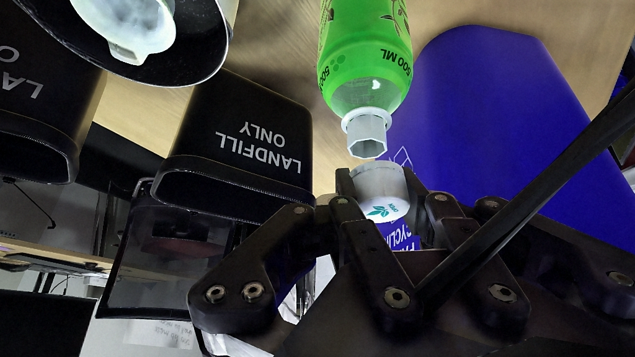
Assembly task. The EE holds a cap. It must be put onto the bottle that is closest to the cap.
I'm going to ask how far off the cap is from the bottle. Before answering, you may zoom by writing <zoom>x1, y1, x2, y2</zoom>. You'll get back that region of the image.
<zoom>280, 50, 480, 250</zoom>
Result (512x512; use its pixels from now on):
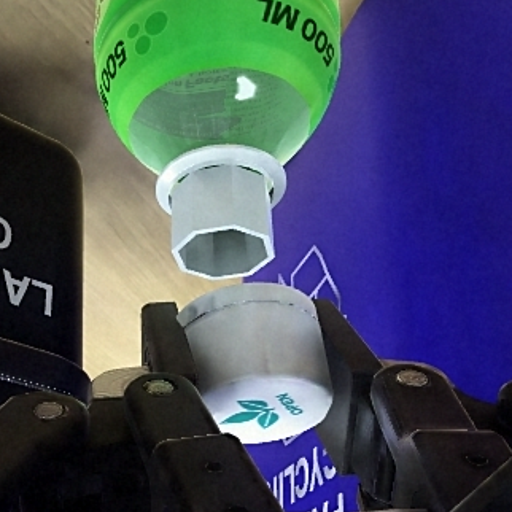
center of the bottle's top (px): [223, 254]
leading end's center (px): [242, 323]
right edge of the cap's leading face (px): [315, 314]
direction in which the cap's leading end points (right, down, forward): [-0.03, -0.84, 0.54]
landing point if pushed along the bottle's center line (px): [237, 221]
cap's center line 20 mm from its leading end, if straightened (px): [247, 414]
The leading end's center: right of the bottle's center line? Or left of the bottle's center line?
right
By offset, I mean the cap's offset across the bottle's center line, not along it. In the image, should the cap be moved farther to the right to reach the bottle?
No
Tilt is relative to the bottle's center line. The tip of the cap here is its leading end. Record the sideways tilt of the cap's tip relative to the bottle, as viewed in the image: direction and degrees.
Left, 5°
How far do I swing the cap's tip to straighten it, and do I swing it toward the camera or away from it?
5°, toward the camera
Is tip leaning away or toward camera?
away
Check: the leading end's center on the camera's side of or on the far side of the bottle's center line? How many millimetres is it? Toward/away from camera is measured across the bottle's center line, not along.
camera's side, 13.1 mm
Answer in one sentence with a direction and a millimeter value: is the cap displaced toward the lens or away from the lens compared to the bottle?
It is displaced 13.1 mm toward the lens.
